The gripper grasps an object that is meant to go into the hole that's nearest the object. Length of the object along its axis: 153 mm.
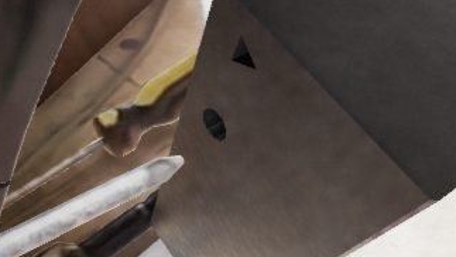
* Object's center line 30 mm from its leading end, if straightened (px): (31, 243)
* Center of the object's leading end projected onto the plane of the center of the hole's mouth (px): (212, 142)
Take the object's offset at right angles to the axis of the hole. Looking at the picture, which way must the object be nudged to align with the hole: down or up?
Up
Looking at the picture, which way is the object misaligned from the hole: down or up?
Down
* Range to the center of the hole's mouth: 8.2 cm
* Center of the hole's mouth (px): (214, 124)
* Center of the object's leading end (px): (181, 159)
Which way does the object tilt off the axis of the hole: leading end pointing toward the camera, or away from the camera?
Away
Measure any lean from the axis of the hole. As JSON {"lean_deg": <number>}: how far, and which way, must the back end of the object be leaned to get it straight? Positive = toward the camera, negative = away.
{"lean_deg": -3}
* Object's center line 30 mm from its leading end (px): (27, 233)
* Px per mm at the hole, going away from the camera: 2.8
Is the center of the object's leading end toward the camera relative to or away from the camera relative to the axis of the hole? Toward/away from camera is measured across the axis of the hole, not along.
Away
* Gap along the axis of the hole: 7 mm
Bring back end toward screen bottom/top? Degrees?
Toward screen bottom, 3°
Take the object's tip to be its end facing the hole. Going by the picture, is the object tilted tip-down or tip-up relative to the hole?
tip-down
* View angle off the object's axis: 63°
